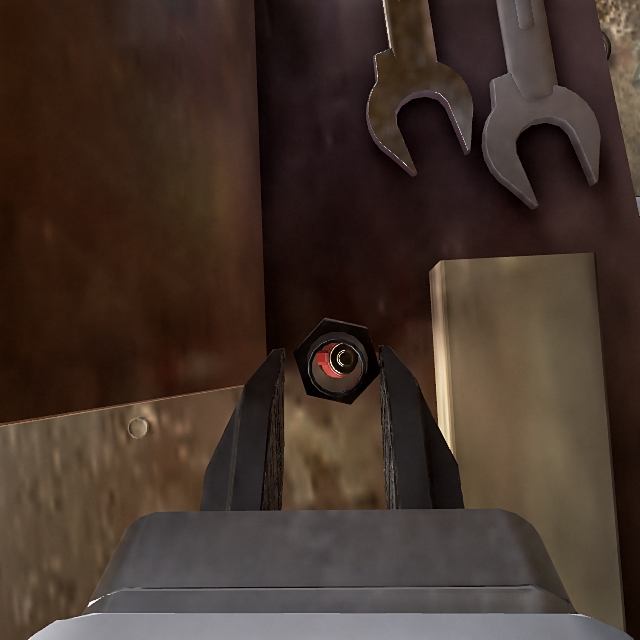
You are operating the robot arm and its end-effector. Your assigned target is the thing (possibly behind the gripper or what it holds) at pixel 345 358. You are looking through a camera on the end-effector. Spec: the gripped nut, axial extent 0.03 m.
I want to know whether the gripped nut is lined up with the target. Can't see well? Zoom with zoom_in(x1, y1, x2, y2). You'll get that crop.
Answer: zoom_in(270, 320, 380, 430)
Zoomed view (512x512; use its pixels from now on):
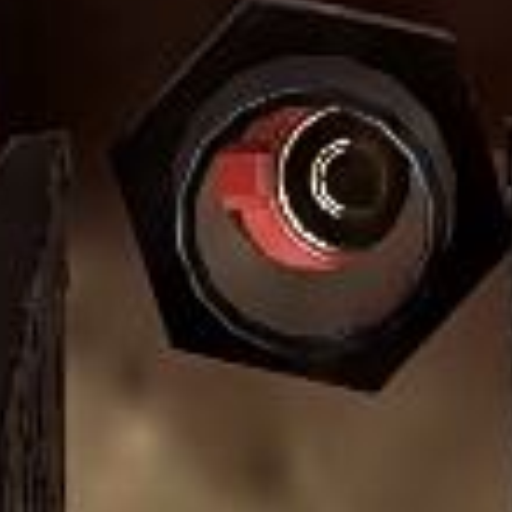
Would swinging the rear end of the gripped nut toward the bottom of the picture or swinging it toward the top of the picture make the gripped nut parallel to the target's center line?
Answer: up
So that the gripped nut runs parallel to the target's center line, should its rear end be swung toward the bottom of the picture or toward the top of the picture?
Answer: up
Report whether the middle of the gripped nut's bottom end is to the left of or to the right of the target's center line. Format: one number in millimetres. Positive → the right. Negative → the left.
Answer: -2.3
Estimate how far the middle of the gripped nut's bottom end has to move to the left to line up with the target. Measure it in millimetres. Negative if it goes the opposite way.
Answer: -2.3
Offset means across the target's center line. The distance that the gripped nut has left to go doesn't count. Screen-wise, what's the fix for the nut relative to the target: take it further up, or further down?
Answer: Take it further down on the screen.
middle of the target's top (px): x=351, y=178
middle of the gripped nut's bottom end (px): x=314, y=171
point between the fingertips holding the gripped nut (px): x=310, y=103
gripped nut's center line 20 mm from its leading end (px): x=312, y=203
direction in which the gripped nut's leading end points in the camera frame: [0.04, -0.03, 1.00]
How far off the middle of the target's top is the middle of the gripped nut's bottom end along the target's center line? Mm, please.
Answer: Unclear when looking along the axis: probably 8 to 28 mm. A look from the side would settle it.
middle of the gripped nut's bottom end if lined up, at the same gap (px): x=349, y=180
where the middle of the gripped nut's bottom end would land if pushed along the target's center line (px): x=318, y=170
